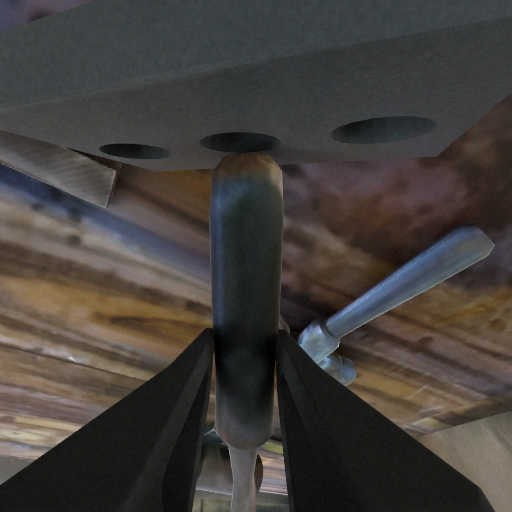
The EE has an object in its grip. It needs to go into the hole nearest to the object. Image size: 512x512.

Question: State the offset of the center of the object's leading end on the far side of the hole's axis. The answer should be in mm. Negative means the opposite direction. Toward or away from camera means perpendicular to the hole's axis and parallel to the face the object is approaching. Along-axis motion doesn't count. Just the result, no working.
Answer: 9.7
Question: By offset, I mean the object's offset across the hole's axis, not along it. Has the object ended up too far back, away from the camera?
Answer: Yes
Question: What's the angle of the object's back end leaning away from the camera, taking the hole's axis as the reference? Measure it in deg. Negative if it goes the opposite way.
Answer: -2
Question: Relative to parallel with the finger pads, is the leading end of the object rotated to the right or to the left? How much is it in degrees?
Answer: 1 degree left
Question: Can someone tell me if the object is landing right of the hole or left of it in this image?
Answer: It's landing right of it.
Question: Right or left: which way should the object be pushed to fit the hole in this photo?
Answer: It should be pushed to the left.
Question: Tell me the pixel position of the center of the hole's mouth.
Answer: (240, 143)
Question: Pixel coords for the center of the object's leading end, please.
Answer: (246, 159)
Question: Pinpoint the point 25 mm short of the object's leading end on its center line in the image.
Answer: (246, 225)
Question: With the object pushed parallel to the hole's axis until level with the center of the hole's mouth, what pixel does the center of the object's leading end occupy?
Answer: (246, 151)
